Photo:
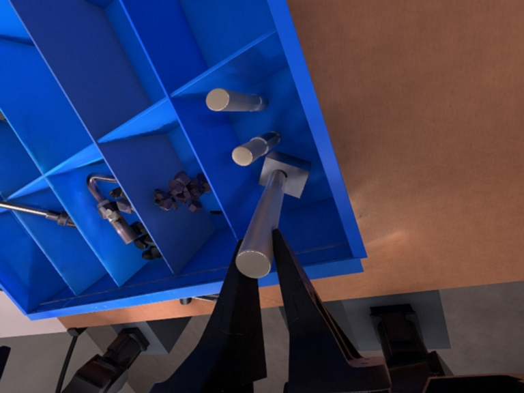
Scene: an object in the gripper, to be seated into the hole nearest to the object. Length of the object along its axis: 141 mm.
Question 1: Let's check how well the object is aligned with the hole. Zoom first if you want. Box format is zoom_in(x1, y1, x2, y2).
zoom_in(230, 140, 330, 240)
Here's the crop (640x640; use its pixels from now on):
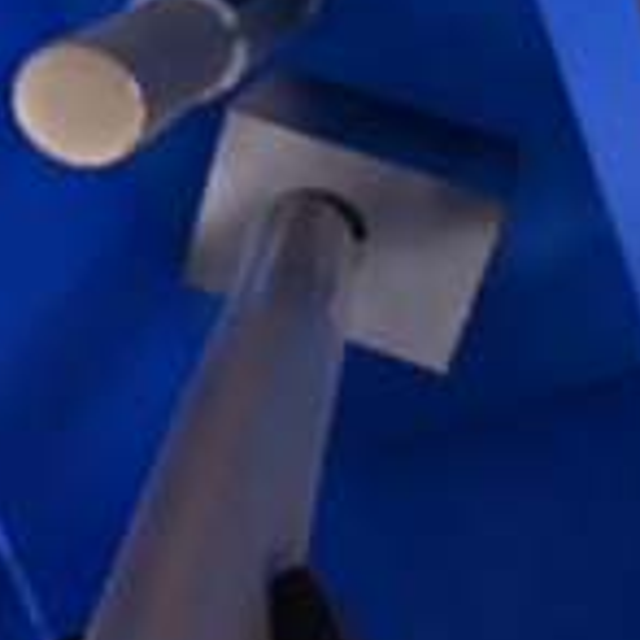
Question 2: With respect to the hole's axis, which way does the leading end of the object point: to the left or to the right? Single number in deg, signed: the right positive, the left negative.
-5
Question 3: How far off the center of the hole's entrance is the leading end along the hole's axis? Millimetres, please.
15.8 mm
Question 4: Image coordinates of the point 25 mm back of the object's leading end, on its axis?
(288, 291)
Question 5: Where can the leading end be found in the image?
(302, 241)
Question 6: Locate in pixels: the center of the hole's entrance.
(314, 239)
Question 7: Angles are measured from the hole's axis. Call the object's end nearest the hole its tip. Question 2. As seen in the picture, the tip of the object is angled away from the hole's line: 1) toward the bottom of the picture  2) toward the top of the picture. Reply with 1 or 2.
2
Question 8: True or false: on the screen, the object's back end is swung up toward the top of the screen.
False
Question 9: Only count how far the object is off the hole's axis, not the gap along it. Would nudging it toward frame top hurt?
Yes
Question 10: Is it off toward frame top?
Yes
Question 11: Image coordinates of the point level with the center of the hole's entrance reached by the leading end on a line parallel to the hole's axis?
(317, 217)
